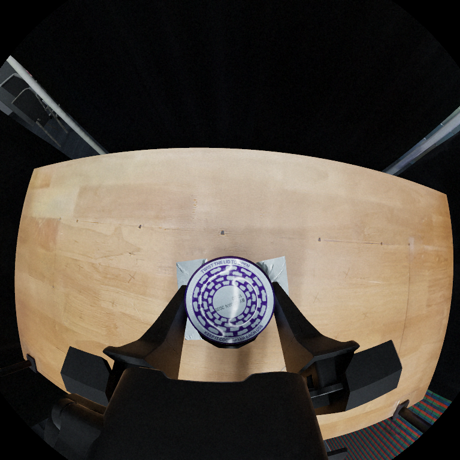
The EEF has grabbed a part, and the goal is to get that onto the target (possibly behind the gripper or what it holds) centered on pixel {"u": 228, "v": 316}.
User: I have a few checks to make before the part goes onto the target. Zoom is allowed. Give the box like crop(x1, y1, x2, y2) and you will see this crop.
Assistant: crop(160, 190, 350, 380)
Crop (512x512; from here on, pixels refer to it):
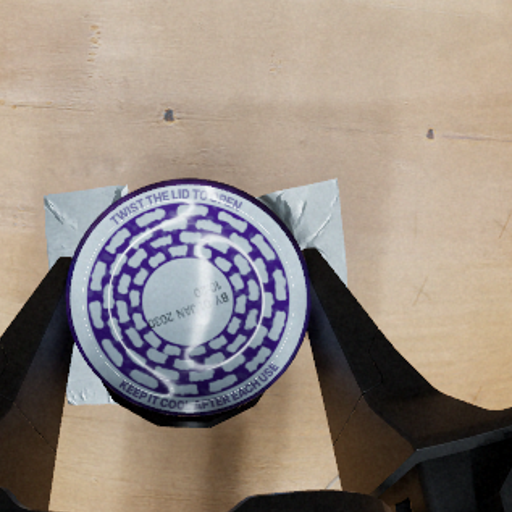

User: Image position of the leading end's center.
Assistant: (188, 297)

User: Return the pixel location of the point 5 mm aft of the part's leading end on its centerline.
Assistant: (188, 300)

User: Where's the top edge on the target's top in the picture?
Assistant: (184, 241)

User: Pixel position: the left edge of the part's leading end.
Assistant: (70, 293)

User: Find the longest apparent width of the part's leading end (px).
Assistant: 237 px

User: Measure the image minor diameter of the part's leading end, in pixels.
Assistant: 228 px

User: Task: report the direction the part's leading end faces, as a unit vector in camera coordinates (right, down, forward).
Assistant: [0.03, 0.19, 0.98]

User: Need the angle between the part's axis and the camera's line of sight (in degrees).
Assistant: 9.9°

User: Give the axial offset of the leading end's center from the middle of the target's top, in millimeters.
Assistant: 7 mm

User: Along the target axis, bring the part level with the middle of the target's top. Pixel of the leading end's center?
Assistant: (189, 292)

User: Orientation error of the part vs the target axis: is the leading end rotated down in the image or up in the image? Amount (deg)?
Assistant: down, 1.1°

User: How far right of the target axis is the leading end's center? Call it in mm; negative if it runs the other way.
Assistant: 1

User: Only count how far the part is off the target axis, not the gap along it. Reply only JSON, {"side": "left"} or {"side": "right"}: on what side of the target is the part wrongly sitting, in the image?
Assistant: {"side": "right"}

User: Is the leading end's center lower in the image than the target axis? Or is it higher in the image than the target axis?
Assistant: higher

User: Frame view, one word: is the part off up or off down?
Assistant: up
